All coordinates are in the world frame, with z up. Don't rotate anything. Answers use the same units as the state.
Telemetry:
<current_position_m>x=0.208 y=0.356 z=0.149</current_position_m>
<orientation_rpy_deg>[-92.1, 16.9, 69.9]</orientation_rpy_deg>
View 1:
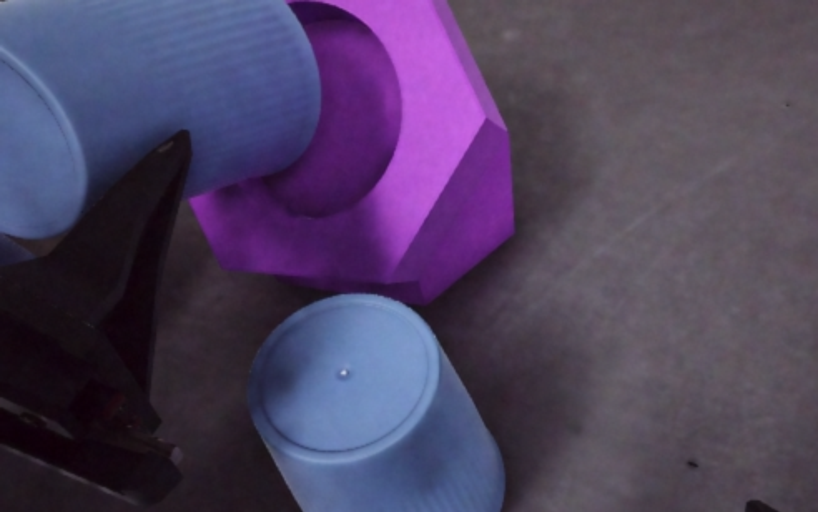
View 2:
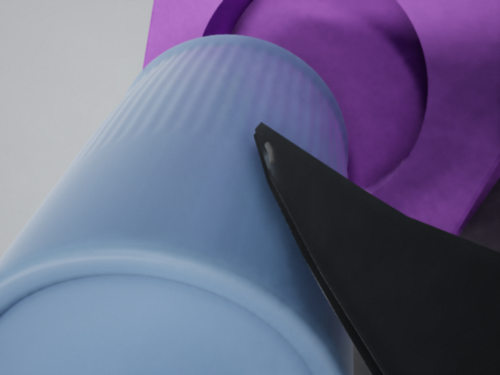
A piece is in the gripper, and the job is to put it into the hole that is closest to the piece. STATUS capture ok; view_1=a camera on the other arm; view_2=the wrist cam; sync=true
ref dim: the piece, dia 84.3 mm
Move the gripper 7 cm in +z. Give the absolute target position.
x=0.208 y=0.356 z=0.219
